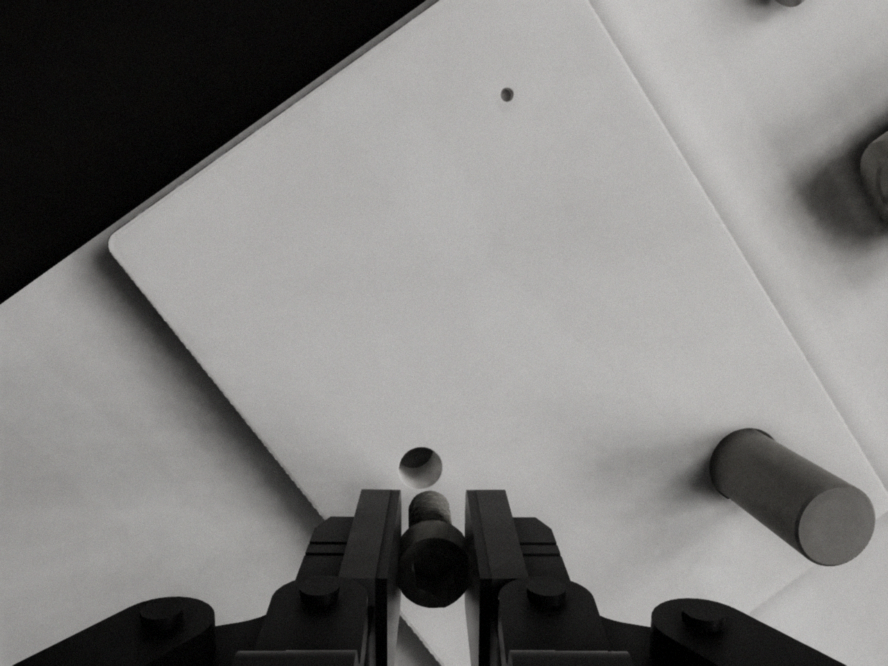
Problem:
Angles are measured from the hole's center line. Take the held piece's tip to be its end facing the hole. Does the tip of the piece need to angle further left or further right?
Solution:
Further left
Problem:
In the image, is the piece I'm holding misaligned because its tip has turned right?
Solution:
Yes
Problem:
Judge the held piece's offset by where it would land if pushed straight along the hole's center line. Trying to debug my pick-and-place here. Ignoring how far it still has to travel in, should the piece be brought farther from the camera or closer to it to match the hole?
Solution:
Closer
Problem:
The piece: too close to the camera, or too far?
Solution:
Too far
